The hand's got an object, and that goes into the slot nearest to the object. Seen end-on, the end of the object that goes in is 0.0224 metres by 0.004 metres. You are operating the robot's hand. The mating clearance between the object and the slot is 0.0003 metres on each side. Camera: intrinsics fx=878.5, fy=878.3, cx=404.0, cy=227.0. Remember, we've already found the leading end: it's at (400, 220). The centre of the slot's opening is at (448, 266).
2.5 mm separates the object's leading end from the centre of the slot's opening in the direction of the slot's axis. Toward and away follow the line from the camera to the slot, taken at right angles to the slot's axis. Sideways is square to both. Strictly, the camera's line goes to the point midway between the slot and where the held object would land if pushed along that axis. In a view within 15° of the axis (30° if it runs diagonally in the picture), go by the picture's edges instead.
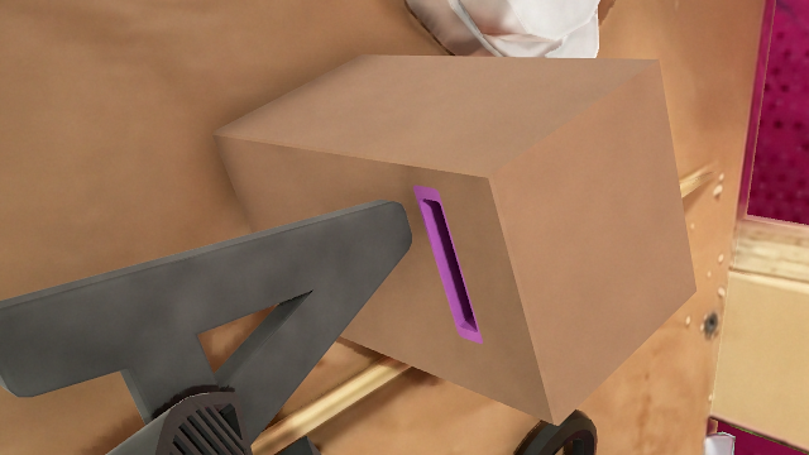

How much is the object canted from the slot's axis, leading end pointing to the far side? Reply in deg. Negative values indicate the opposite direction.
5

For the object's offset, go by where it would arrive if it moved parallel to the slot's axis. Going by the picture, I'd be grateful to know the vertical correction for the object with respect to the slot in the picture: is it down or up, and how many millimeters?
Down, 9.8 mm
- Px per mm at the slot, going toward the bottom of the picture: 6.7
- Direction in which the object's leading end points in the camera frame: [0.65, -0.46, 0.60]
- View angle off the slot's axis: 58°
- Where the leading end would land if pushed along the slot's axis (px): (412, 212)
